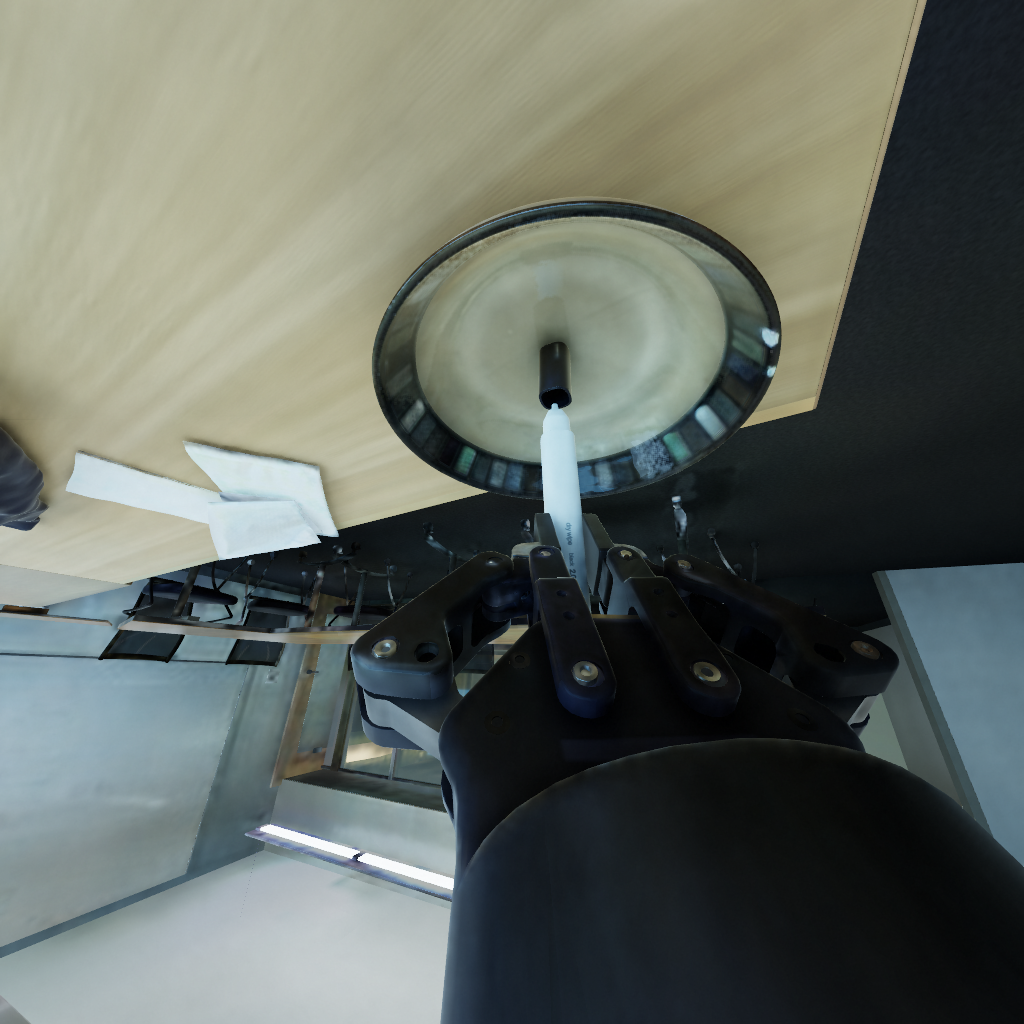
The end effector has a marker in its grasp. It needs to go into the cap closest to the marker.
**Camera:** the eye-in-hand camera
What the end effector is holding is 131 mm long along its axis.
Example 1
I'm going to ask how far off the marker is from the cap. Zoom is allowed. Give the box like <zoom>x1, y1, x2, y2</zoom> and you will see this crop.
<zoom>490, 370, 590, 470</zoom>
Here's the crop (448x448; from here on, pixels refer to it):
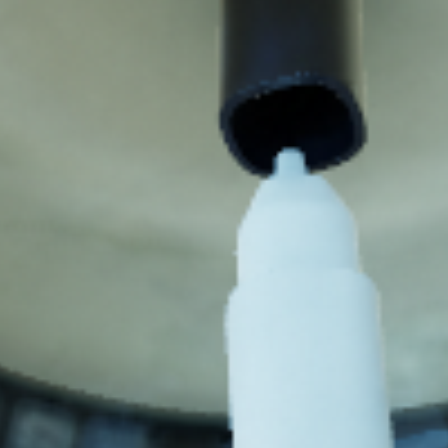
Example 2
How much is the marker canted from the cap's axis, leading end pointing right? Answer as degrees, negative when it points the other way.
-2.3
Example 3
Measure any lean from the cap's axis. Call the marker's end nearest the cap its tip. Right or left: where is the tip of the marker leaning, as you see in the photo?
left
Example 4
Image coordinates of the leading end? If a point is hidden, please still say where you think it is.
[289, 154]
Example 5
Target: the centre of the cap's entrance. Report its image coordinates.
[292, 129]
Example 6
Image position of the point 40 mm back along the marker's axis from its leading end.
[309, 418]
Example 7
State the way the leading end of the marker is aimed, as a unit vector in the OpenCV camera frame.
[-0.01, -0.90, 0.43]
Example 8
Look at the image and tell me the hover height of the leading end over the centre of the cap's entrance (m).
0.0024 m
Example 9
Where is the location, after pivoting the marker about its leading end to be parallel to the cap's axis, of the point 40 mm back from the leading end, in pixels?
[295, 422]
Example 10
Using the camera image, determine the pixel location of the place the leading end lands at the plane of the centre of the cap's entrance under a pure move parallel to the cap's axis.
[288, 139]
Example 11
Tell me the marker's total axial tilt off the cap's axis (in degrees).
2.5°
